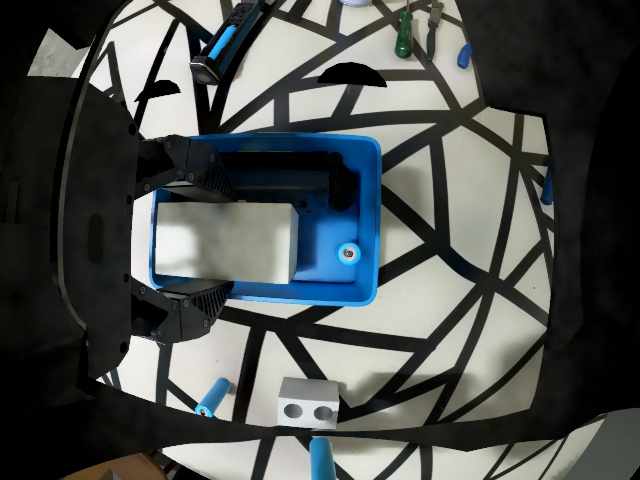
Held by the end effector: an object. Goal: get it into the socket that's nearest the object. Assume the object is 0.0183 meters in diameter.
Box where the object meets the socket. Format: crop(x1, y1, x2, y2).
crop(260, 350, 390, 480)
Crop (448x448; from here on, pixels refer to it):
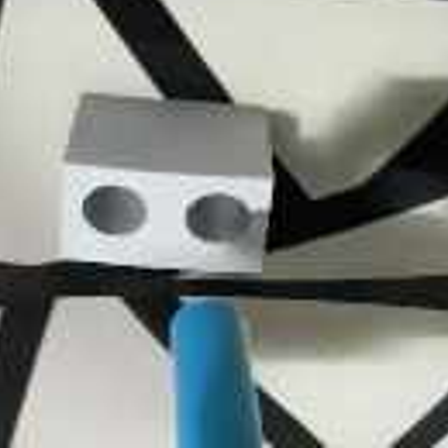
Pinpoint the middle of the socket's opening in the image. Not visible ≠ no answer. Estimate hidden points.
(217,218)
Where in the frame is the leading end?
(208,324)
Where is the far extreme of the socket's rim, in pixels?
(217,243)
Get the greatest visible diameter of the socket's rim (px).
67 px
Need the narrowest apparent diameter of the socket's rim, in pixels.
50 px
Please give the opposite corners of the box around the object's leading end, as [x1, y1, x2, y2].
[170, 298, 244, 348]
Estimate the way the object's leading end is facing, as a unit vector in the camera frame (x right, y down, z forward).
[-0.06, 0.01, 1.00]
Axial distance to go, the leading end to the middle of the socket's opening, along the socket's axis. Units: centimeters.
4.86 cm
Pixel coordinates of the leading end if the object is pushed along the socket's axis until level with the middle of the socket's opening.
(208,218)
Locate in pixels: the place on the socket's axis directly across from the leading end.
(219,324)
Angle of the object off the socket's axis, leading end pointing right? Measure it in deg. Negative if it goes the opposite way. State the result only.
-3
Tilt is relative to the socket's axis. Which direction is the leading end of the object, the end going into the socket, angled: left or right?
left
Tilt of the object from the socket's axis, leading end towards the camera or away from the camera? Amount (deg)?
0 degrees
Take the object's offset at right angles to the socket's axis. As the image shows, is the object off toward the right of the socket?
No
